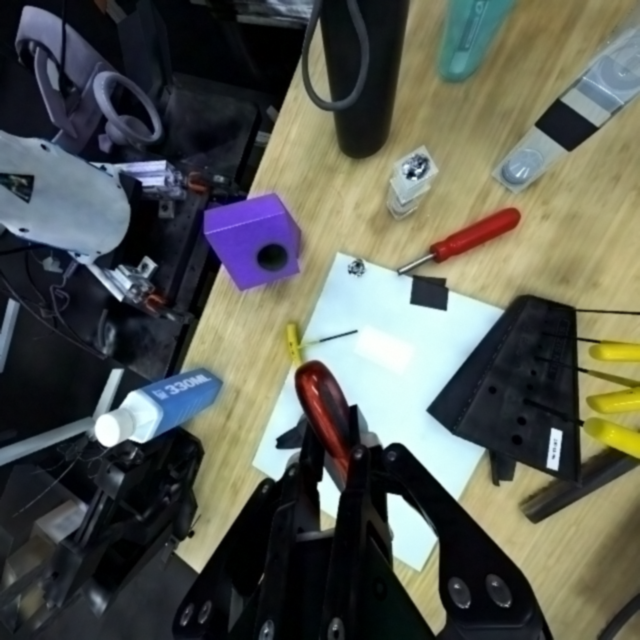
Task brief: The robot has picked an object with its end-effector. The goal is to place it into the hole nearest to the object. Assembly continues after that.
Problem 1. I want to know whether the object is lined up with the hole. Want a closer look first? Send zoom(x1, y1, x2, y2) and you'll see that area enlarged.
zoom(100, 230, 480, 610)
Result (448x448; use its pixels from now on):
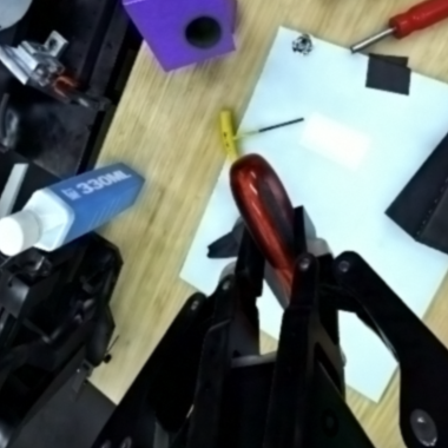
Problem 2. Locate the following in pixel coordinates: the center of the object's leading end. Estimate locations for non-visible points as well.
(242, 157)
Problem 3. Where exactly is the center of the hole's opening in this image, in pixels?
(203, 33)
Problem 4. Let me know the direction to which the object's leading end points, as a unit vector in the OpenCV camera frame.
[-0.42, -0.91, -0.08]
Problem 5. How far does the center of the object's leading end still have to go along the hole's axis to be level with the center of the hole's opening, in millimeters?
142.2 mm
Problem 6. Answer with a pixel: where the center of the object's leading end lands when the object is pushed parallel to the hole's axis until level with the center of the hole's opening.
(201, 34)
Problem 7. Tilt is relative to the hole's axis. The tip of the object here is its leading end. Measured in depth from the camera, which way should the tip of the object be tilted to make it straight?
Away from the camera
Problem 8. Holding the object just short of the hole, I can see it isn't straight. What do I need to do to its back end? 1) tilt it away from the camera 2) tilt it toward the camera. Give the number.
2
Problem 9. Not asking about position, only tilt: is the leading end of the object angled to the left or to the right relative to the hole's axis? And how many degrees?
6° left
